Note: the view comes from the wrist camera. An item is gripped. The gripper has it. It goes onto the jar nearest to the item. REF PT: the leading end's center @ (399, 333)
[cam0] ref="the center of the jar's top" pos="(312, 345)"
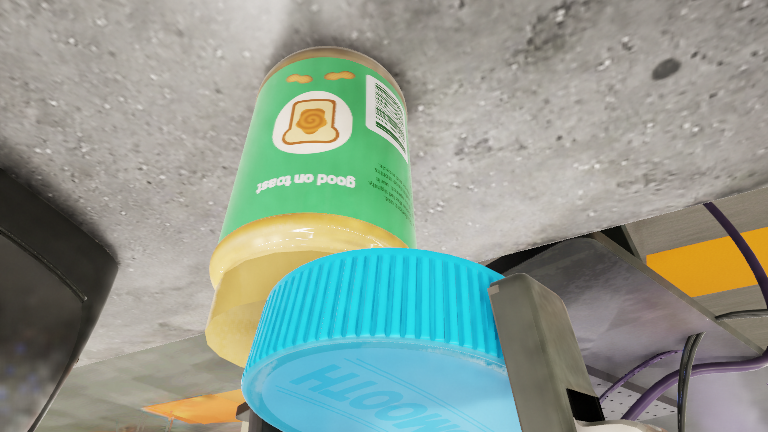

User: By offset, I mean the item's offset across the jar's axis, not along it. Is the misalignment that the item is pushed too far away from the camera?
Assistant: No
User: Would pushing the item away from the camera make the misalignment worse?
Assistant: No
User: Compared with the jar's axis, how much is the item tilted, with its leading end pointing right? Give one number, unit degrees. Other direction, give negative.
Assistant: 5.6
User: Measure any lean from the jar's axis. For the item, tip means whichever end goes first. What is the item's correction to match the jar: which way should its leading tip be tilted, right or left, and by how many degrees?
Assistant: Left, 5.6 degrees
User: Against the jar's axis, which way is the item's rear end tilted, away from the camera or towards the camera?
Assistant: Towards
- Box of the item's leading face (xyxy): [265, 246, 539, 389]
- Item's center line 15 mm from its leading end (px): (396, 390)
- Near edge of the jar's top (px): (305, 296)
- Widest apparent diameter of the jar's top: 208 px
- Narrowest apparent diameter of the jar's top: 81 px
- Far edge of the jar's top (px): (317, 379)
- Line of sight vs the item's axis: 60.8 deg
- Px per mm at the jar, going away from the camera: 1.2
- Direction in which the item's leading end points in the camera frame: [0.07, -0.71, 0.70]
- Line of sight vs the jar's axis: 68.2 deg
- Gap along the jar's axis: 7.8 mm
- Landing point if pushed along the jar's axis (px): (398, 307)
